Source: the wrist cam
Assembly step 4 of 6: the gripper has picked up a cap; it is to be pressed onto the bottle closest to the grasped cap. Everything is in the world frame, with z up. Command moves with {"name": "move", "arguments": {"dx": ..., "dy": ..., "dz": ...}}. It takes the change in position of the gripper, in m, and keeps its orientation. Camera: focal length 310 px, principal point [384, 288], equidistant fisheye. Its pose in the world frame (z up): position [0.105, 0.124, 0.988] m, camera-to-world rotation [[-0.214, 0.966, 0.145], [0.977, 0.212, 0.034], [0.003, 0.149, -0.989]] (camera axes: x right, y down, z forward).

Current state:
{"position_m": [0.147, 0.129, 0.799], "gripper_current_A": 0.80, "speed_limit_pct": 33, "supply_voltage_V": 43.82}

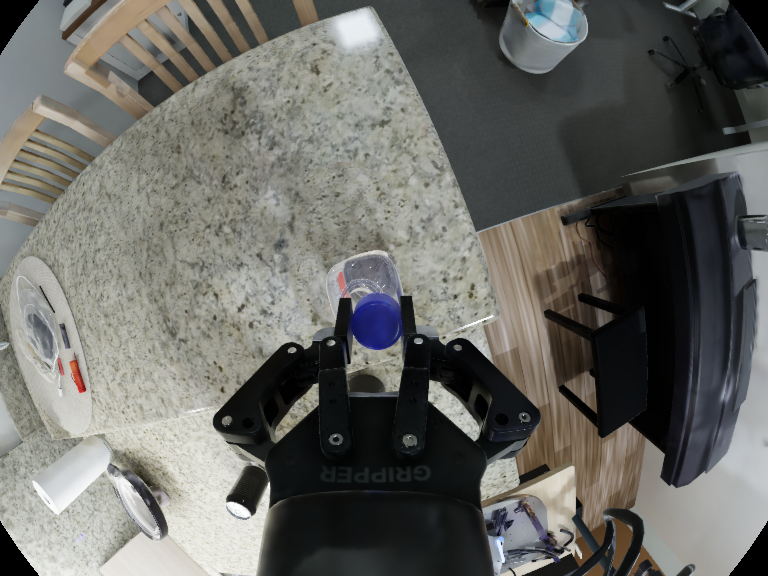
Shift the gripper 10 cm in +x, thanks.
{"name": "move", "arguments": {"dx": 0.100, "dy": 0.000, "dz": 0.000}}
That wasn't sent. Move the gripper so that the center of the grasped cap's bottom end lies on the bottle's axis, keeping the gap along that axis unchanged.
{"name": "move", "arguments": {"dx": -0.001, "dy": -0.012, "dz": 0.000}}
